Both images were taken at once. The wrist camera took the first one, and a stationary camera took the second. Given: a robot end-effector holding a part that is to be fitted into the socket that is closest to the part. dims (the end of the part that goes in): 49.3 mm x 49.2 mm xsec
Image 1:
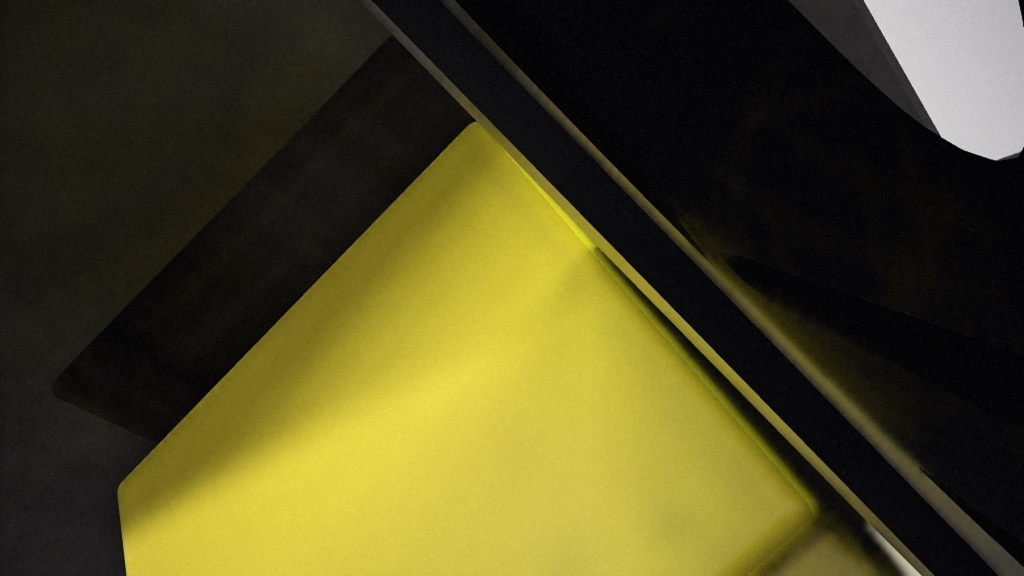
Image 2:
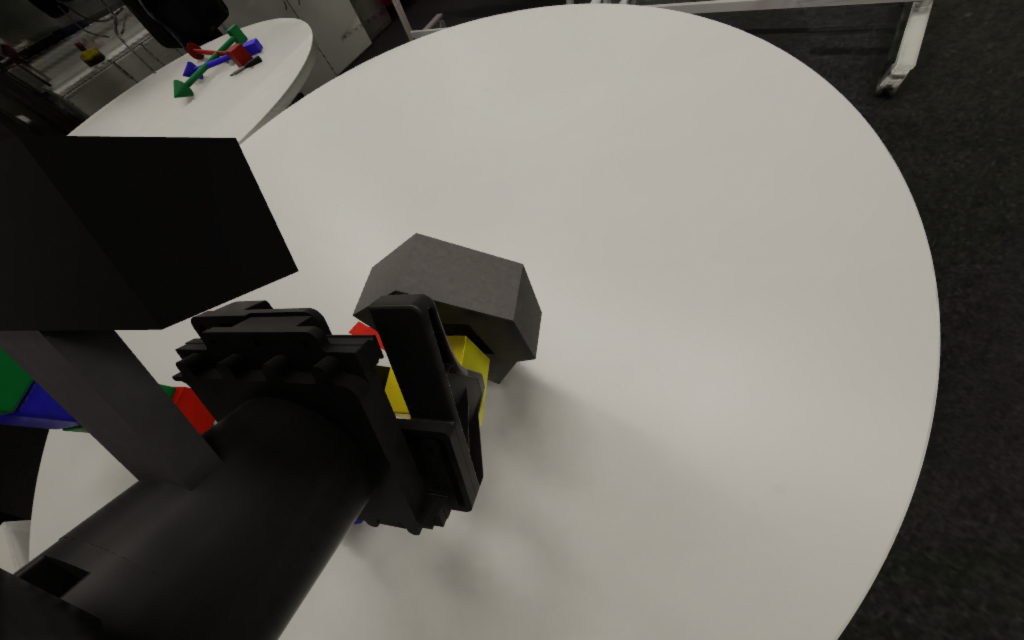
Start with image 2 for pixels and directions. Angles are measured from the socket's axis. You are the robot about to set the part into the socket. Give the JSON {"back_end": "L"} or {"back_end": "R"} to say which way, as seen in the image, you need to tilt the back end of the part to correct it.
{"back_end": "L"}
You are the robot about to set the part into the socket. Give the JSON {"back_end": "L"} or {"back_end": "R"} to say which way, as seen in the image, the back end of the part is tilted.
{"back_end": "R"}
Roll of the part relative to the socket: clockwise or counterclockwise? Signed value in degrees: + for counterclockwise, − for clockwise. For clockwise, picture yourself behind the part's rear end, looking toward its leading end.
-1
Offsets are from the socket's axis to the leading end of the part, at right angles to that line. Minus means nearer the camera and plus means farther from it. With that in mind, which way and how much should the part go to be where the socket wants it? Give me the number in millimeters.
-8.4 mm
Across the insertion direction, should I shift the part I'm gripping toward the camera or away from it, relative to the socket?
I should shift it toward the camera.
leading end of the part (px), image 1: (453, 410)
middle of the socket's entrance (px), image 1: (421, 335)
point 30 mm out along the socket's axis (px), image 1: (515, 557)
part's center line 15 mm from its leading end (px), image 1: (506, 509)
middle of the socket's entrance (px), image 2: (448, 339)
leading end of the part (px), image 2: (447, 347)
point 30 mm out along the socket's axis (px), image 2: (437, 381)
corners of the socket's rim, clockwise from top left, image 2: (395, 321), (468, 324), (494, 354), (433, 350)
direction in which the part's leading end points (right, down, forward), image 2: [0.09, -0.91, 0.41]
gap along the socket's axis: 3.8 mm
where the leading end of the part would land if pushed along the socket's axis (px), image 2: (448, 342)
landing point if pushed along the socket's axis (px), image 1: (443, 387)
